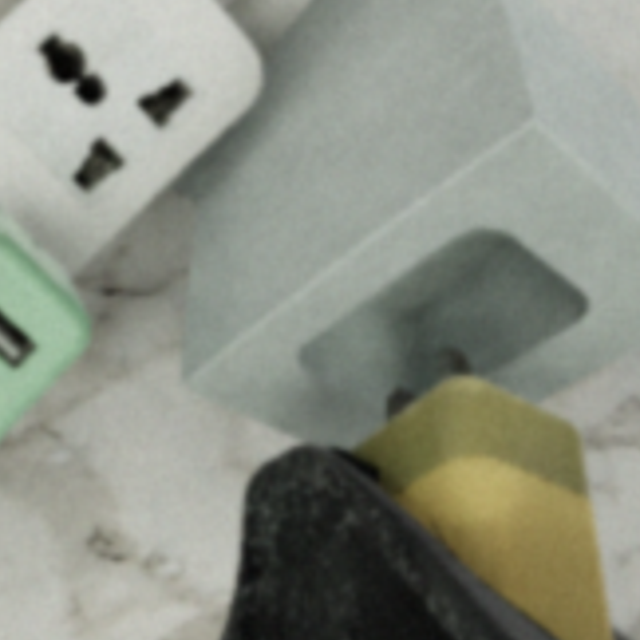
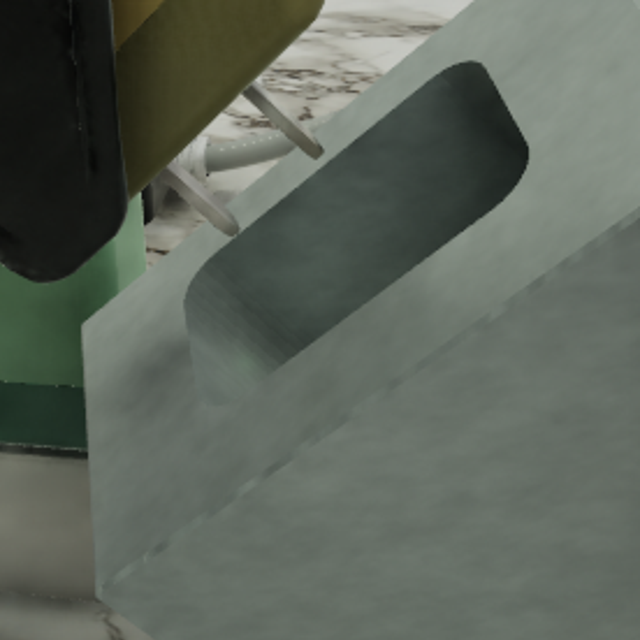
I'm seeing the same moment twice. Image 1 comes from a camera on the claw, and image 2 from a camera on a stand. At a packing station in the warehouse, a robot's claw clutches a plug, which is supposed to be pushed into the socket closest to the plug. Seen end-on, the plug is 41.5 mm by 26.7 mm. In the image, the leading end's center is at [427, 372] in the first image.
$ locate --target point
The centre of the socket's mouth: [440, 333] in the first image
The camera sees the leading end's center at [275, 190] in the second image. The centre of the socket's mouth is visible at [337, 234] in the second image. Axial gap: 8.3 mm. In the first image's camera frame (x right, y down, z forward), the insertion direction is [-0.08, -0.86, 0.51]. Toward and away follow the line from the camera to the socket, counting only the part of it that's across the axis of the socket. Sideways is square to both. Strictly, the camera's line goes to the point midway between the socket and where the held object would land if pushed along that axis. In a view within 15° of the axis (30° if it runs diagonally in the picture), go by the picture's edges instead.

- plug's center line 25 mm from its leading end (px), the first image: [436, 509]
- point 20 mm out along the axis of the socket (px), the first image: [452, 434]
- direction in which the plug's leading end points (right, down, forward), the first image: [-0.05, -0.85, 0.52]
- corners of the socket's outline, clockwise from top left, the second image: [179, 281], [472, 44], [543, 171], [201, 424]
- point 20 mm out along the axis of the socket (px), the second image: [221, 126]
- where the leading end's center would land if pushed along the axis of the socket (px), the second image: [321, 233]
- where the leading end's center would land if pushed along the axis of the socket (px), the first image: [423, 332]
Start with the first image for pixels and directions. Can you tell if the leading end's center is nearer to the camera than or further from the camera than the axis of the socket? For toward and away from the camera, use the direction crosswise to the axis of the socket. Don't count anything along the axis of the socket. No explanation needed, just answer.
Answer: nearer
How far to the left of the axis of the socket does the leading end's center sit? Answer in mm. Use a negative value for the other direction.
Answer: 2.9
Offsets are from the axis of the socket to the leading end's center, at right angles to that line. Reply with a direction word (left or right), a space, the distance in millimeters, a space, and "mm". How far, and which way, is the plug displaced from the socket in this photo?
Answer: left 2.9 mm
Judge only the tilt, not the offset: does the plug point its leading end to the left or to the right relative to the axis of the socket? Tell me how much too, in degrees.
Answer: right, 2°
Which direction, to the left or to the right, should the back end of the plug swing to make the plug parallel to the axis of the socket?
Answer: right
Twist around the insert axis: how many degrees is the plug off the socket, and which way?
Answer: 7°, counterclockwise
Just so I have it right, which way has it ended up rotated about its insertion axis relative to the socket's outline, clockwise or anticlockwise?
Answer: Anticlockwise
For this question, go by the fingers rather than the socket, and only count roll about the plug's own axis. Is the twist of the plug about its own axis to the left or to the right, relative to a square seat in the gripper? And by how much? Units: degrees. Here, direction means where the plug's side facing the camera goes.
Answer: left, 8°
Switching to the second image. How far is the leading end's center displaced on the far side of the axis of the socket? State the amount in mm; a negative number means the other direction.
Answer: 2.7
